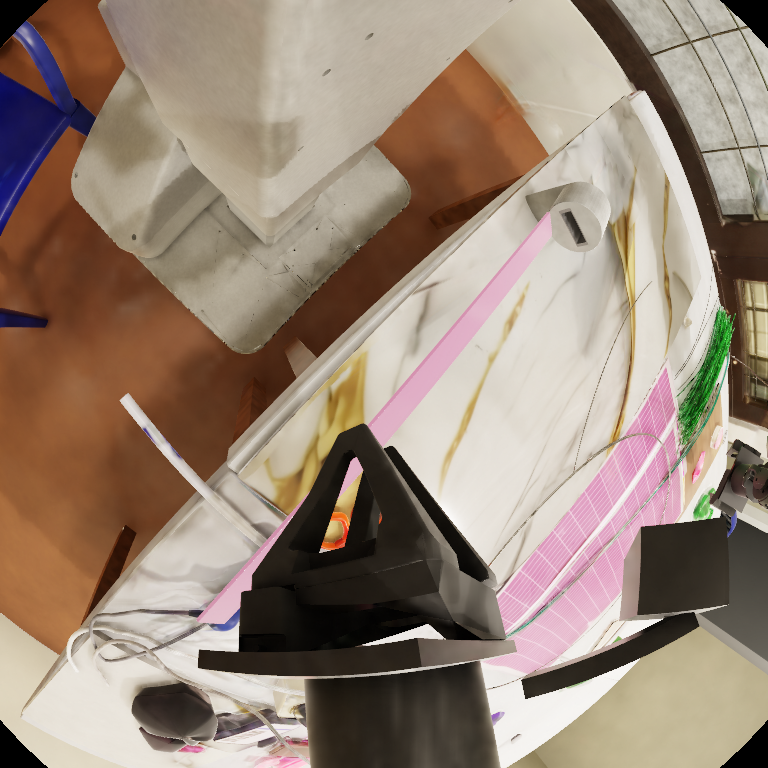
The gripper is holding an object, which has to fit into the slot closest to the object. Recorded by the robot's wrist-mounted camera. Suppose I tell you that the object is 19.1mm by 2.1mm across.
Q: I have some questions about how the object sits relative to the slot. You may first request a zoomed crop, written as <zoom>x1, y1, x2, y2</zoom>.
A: <zoom>500, 170, 610, 280</zoom>
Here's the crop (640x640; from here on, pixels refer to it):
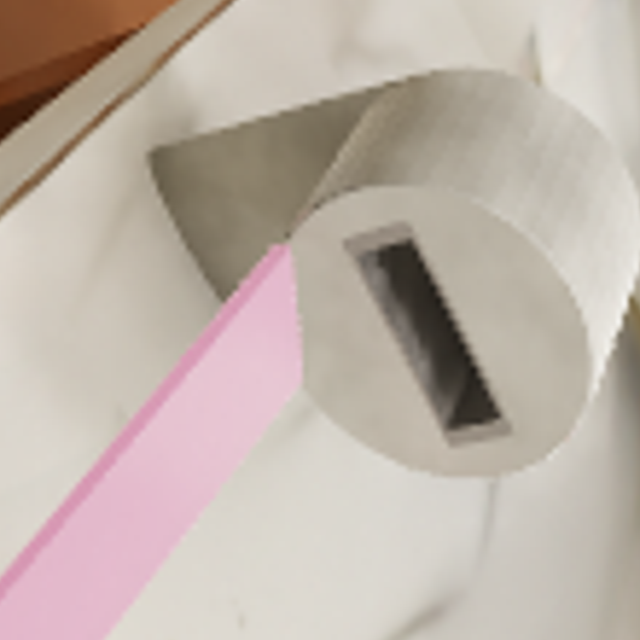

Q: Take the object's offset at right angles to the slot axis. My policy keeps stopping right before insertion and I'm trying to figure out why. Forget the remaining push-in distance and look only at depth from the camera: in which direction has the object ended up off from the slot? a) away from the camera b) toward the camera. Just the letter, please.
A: a

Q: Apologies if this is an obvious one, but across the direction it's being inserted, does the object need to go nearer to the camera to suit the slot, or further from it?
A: nearer

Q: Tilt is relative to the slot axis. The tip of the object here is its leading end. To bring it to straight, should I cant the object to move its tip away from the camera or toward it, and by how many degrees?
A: Tip away from the camera, 4°

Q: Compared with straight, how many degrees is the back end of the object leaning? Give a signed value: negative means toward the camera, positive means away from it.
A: +4°

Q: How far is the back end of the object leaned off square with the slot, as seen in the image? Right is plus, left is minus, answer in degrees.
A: -4°

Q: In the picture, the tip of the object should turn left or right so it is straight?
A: left

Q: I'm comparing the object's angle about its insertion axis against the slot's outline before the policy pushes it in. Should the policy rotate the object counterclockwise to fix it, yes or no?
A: Yes.

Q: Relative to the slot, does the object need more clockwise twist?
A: No.

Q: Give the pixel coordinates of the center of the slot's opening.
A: (430, 337)

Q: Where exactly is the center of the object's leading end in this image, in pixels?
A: (291, 311)

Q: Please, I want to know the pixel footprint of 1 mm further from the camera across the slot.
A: 6.7

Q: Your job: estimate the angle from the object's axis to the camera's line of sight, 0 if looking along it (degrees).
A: 39

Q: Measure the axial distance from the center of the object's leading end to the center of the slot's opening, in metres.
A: 0.0052

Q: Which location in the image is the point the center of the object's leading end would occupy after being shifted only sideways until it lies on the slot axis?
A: (419, 358)

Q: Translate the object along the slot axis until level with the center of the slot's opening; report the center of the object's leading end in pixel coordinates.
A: (303, 291)
